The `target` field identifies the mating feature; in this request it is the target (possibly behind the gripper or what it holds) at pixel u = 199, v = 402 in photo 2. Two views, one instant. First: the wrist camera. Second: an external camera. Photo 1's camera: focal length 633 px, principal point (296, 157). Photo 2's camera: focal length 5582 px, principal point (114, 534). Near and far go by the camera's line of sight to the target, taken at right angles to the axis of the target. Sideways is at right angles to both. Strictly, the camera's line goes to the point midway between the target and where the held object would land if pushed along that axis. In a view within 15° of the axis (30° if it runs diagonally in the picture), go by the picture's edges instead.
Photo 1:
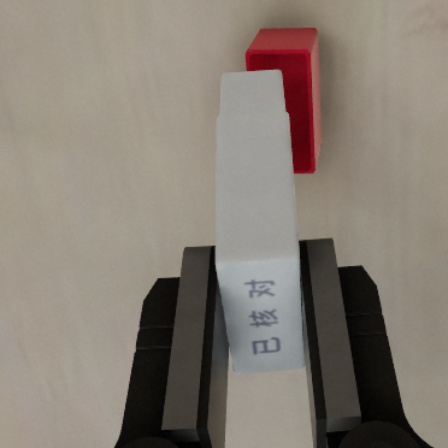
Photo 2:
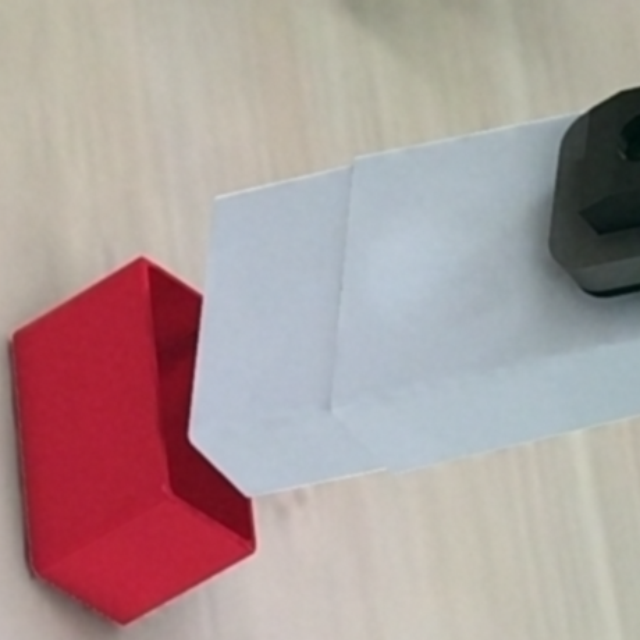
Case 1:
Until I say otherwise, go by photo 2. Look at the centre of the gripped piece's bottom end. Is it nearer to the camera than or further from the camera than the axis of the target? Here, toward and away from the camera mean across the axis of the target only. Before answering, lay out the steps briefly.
Photo 2: leading end at (231, 346), target at (199, 402)
Photo 1: leading end at (256, 127), target at (281, 114)
Let g be the gap along the axis, d the offset away from photo 2's camera, and s the offset downward in photo 2
s ≈ -3.8 mm
In photo 2 it looks 6.7 mm out along the axis: 0.88 g + 0.48 d = 6.7
In photo 1 it looks 5.5 mm out along the axis: 0.42 g - 0.82 d + 0.39 s = 5.5
Solving: g = 9.6 mm, d = -3.6 mm
=> nearer
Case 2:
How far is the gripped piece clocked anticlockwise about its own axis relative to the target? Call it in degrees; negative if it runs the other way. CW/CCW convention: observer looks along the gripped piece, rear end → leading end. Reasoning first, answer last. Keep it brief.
Across its leading end, its midline runs from (218, 470) to (244, 226)
Matched to the target, that would run from (219, 471) to (243, 224)
So it's rolled about 1° clockwise
=> -1
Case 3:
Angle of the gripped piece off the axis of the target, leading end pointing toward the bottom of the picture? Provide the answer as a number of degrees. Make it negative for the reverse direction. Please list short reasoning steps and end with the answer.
Leading end at (231, 346)
30 mm back along its center line: (454, 297)
If it were straight, that would be at (427, 232)
The difference has a component of 69.8 px toward the bottom of the picture
At about 8.54 px/mm, that's 69.8 / 8.54 = 8.2 mm
Its rear end leans asin(8.2 / 30) = 16° that way, so its leading end points toward the top of the picture
=> -16
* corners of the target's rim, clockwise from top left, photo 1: (248, 53), (307, 52), (312, 171), (258, 170)
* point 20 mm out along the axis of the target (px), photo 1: (269, 146)
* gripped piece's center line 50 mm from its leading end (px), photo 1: (261, 272)
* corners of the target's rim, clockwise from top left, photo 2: (145, 260), (227, 315), (253, 545), (169, 493)
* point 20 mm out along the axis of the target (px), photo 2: (326, 328)
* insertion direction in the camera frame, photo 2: [-0.75, 0.43, 0.50]
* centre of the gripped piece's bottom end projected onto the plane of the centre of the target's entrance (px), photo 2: (170, 382)
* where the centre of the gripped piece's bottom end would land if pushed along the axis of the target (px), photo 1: (262, 113)
